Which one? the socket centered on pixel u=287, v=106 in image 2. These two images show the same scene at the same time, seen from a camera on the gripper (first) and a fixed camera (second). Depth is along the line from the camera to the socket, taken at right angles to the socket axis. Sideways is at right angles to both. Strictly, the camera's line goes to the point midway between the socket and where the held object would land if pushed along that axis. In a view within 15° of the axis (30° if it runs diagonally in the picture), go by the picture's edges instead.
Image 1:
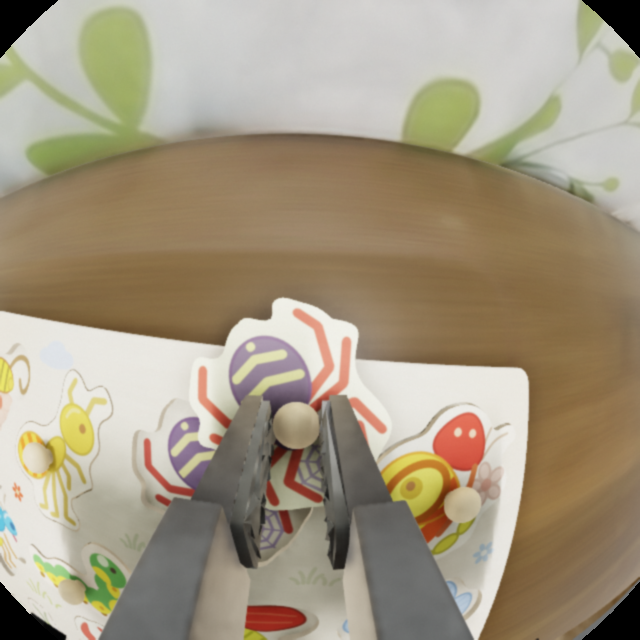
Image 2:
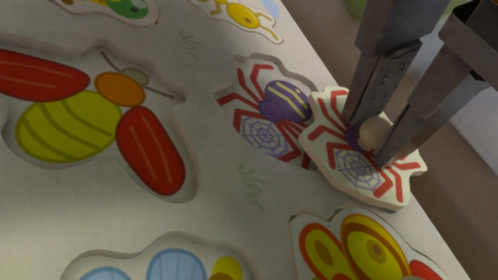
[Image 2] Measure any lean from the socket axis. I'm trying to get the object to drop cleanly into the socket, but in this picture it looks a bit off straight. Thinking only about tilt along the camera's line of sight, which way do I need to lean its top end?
Away from the camera
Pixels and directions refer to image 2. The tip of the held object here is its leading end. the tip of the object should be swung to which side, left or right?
left
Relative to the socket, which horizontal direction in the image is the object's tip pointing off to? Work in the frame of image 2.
Right
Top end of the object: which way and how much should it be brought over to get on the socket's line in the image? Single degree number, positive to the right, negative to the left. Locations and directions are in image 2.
3°
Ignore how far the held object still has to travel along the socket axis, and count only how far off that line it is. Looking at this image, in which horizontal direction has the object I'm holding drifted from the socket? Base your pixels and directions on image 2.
To the right.
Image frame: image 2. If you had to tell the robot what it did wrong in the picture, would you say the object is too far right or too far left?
I'd say it's too far right.
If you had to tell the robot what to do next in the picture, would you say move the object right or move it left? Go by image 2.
I'd say move it left.
